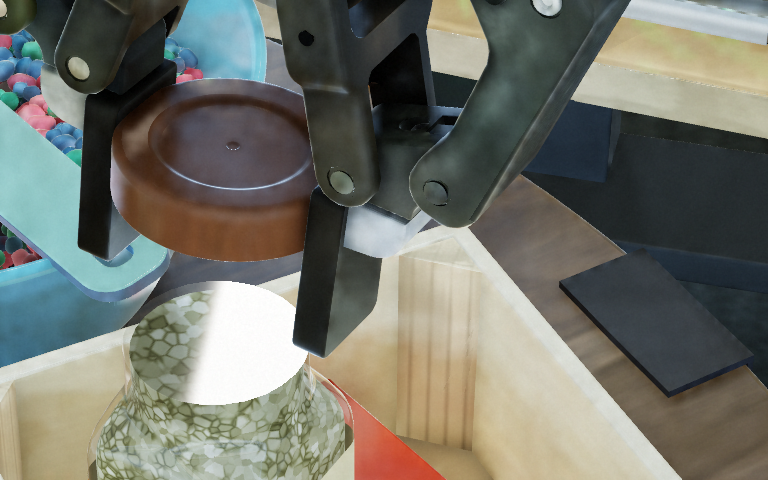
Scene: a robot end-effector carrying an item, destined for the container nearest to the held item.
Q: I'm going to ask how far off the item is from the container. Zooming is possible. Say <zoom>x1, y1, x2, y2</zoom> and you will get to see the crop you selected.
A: <zoom>90, 70, 490, 470</zoom>
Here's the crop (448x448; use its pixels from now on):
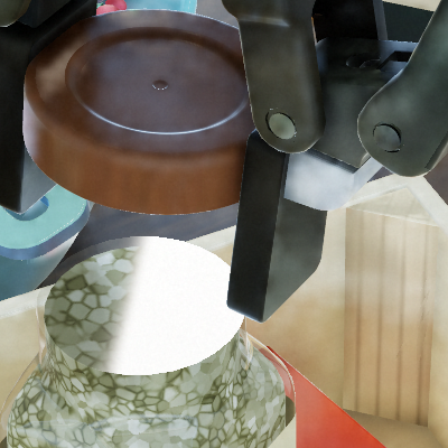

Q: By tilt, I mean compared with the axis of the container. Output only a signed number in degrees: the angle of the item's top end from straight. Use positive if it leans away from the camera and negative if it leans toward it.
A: 3

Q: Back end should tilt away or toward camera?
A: toward

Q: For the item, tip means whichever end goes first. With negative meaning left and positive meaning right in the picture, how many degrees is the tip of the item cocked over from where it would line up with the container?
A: -5°

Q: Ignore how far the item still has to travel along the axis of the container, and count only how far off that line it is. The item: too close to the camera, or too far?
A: Too far

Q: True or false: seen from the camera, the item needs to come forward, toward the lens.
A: True

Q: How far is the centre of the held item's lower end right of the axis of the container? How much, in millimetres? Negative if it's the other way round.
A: 3.6

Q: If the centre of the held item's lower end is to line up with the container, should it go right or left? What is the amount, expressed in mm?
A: Left, 3.6 mm
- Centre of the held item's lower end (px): [156, 136]
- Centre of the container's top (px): [141, 303]
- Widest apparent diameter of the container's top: 211 px
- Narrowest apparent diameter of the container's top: 138 px
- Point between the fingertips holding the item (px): [150, 242]
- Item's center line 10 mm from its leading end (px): [160, 88]
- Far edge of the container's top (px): [139, 234]
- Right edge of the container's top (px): [247, 299]
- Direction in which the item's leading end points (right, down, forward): [-0.09, 0.80, 0.59]
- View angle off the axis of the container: 48 deg
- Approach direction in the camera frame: [-0.01, 0.77, 0.64]
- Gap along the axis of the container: 35.7 mm
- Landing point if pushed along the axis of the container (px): [161, 295]
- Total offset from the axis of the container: 4.0 mm
